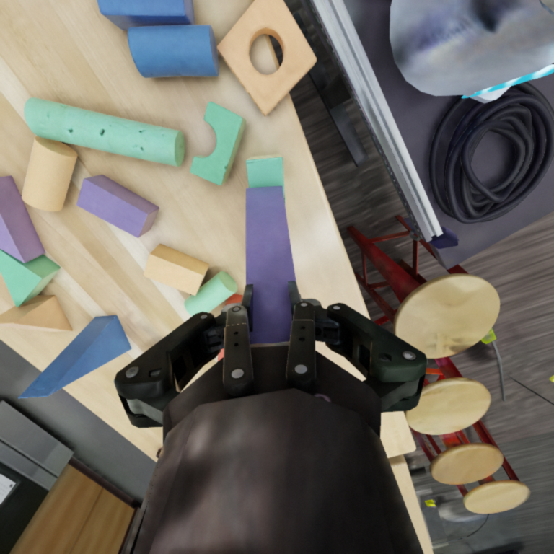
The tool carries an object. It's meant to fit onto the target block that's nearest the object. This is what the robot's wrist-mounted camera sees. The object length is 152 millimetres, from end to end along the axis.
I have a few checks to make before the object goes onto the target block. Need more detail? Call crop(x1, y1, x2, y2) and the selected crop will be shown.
crop(70, 20, 380, 330)
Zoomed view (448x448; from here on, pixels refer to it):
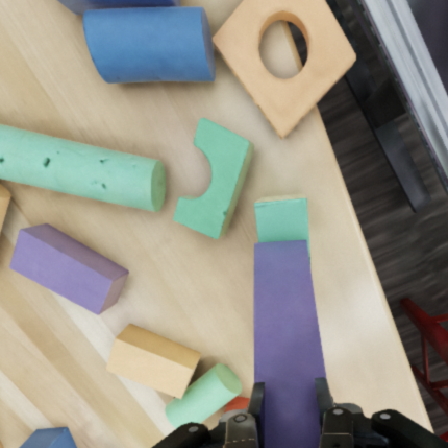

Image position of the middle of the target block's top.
(289, 307)

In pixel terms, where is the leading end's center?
(284, 293)

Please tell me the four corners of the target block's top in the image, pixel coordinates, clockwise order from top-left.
(252, 202), (307, 198), (317, 390), (275, 392)

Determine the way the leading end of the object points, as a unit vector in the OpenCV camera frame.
[-0.02, -0.47, 0.88]

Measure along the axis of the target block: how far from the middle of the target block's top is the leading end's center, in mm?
Unclear from this far: about 0 to 18 mm. A closer look would help.

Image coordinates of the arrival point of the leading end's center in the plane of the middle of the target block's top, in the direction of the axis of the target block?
(284, 292)

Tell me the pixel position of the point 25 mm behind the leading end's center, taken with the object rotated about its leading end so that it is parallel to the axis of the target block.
(283, 303)

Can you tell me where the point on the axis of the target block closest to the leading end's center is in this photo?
(289, 308)

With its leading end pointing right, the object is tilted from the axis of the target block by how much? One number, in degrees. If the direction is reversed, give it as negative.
0

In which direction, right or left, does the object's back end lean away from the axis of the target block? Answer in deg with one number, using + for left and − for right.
0

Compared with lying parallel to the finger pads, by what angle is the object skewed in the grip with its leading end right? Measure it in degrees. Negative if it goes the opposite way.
0

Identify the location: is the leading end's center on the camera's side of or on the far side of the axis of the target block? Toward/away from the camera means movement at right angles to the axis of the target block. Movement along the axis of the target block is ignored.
Camera's side

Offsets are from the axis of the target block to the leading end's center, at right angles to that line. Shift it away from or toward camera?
Away

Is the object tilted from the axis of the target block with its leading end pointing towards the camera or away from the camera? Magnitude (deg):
0°

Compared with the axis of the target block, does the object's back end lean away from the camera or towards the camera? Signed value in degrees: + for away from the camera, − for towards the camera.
0
